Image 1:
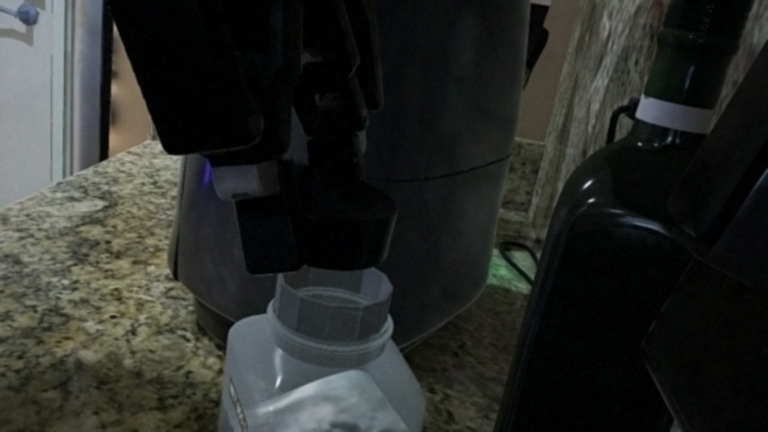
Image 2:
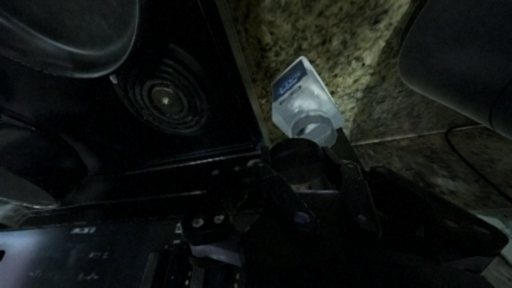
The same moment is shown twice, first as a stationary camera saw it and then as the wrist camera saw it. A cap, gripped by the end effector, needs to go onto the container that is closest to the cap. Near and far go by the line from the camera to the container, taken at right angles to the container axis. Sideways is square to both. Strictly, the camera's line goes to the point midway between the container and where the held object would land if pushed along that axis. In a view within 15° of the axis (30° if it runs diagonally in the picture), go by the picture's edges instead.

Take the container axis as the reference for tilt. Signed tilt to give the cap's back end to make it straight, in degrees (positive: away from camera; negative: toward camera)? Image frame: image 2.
-5°
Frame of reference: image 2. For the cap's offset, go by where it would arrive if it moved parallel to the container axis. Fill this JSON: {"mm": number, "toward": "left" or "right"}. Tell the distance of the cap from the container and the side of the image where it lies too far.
{"mm": 25, "toward": "left"}
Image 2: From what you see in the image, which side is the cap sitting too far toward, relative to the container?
The left
